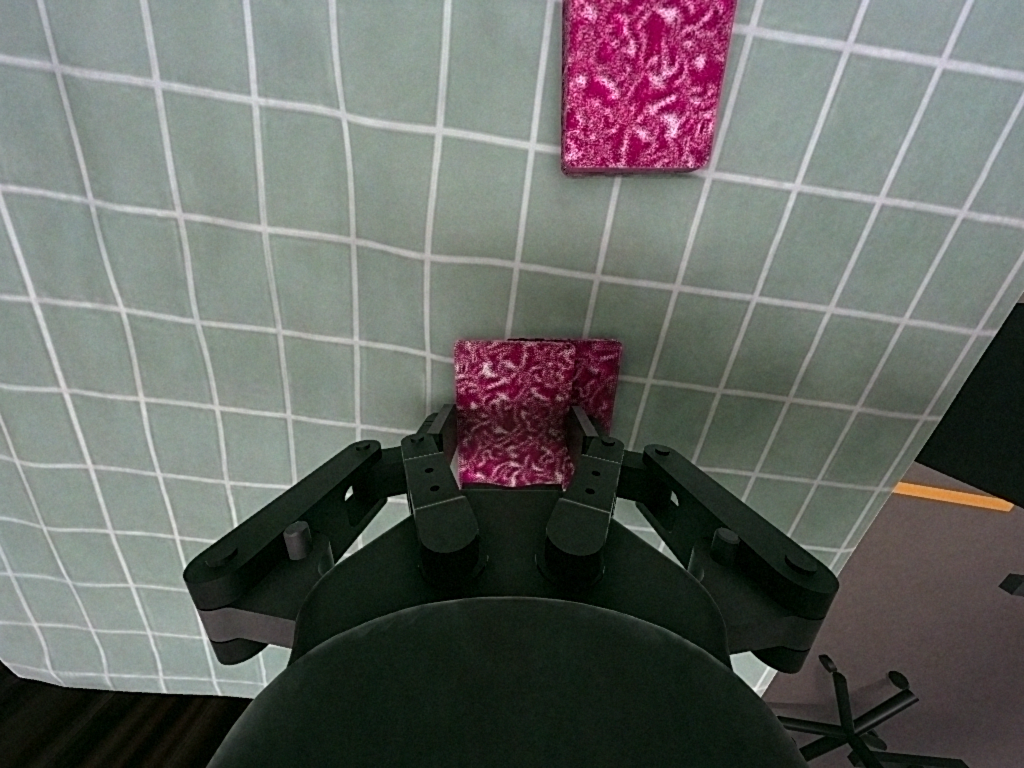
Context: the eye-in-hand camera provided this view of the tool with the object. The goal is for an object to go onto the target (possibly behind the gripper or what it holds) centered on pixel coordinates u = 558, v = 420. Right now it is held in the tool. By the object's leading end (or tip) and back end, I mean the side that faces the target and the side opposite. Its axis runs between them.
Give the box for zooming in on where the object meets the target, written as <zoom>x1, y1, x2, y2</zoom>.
<zoom>320, 230, 740, 650</zoom>
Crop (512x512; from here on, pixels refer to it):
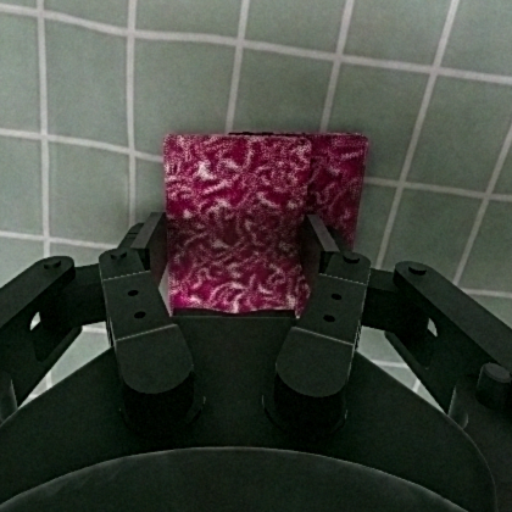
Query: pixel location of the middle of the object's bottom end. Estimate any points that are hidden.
(234, 235)
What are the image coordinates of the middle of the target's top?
(290, 232)
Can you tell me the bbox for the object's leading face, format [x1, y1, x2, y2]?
[163, 133, 304, 322]
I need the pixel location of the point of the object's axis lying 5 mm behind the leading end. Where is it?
(234, 240)
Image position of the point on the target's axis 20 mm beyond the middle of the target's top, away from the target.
(297, 254)
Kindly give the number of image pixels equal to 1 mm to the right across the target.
2.3
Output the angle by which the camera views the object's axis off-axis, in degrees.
25 degrees
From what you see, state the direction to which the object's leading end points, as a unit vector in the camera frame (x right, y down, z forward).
[0.00, -0.29, 0.96]
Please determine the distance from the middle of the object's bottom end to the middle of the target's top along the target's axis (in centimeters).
0.36 cm
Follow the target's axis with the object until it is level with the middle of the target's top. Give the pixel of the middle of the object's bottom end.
(234, 232)
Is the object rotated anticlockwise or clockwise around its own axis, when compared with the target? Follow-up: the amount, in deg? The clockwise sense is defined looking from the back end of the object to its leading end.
0 degrees
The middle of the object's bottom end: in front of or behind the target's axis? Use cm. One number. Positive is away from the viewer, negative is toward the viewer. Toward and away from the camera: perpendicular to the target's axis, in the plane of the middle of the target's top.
-0.45
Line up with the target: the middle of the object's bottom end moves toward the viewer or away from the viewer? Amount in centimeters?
Away, 0.45 cm
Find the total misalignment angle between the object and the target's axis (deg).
1 degree
